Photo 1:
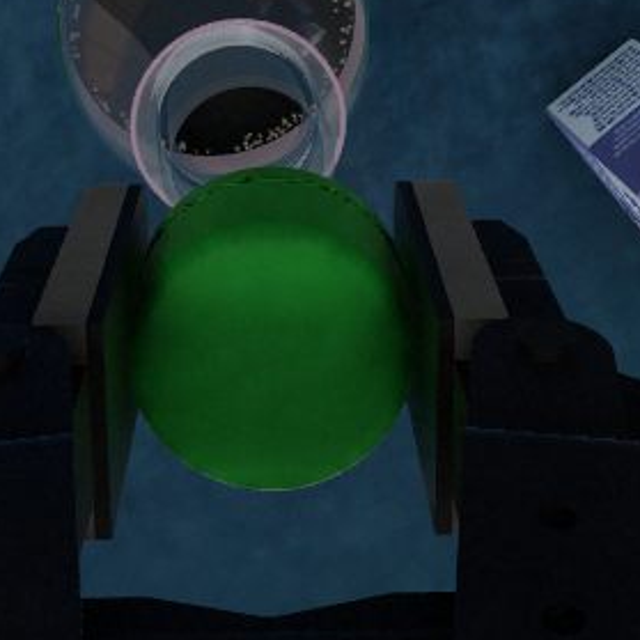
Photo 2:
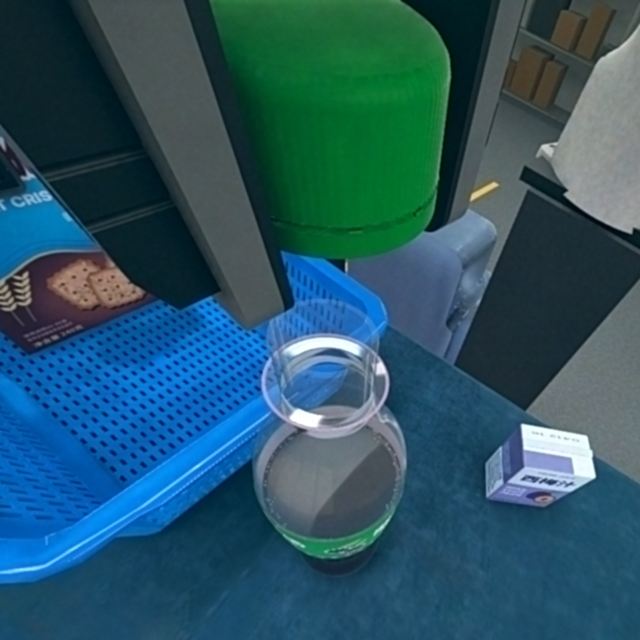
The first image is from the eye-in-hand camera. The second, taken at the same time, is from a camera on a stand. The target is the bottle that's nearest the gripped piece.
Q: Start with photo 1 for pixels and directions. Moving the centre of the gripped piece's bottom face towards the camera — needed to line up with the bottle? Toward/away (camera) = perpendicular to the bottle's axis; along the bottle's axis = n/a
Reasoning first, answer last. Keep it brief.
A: Photo 1: leading end at (271, 293), bottle at (247, 161)
Photo 2: leading end at (330, 188), bottle at (325, 335)
Let g be the gap along the axis, d the offset away from photo 1's camera, and s the offset to the right in photo 1
s ≈ -0.9 mm
In photo 1 it looks 15.1 mm out along the axis: 0.34 g + 0.94 d + 0.01 s = 15.1
In photo 2 it looks 20.9 mm out along the axis: 0.69 g - 0.49 d + 0.53 s = 20.9
Solving: g = 33.7 mm, d = 3.9 mm
Answer: yes
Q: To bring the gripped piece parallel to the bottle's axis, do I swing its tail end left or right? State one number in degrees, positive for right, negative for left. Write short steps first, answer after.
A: Leading end at (271, 293)
10 mm back along its center line: (271, 333)
If it were straight, that would be at (281, 333)
The difference has a component of 9.3 px left
At about 9.36 px/mm, that's 9.3 / 9.36 = 1.0 mm
Its tail end leans asin(1.0 / 10) = 6° that way, so its leading end points right
Answer: 6
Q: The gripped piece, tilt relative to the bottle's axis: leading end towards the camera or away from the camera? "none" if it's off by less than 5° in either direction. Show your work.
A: Leading end at (271, 293)
10 mm back along its center line: (271, 333)
If it were straight, that would be at (281, 333)
The difference has a component of 2.0 px towards the camera
At about 8.69 px/mm, that's 2.0 / 8.69 = 0.2 mm
Its tail end leans asin(0.2 / 10) = 1° that way, so its leading end points away from the camera
Answer: none
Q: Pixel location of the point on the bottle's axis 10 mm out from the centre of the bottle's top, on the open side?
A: (254, 186)
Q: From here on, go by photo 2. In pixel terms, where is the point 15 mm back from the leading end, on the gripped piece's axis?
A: (312, 38)
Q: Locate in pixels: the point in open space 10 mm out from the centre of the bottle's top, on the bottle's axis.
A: (322, 301)
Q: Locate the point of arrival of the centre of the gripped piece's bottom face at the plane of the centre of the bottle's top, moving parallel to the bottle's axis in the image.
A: (336, 346)
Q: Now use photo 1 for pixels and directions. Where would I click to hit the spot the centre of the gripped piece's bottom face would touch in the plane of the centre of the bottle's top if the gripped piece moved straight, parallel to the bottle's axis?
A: (247, 189)
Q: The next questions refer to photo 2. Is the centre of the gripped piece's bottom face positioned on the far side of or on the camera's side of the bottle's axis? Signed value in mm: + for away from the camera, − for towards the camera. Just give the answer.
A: -3.3
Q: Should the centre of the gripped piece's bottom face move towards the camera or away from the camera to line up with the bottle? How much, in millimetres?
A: away, 3.3 mm
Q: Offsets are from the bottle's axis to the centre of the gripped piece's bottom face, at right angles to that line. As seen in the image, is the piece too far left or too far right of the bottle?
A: Too far right
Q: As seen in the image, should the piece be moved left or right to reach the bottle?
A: Left
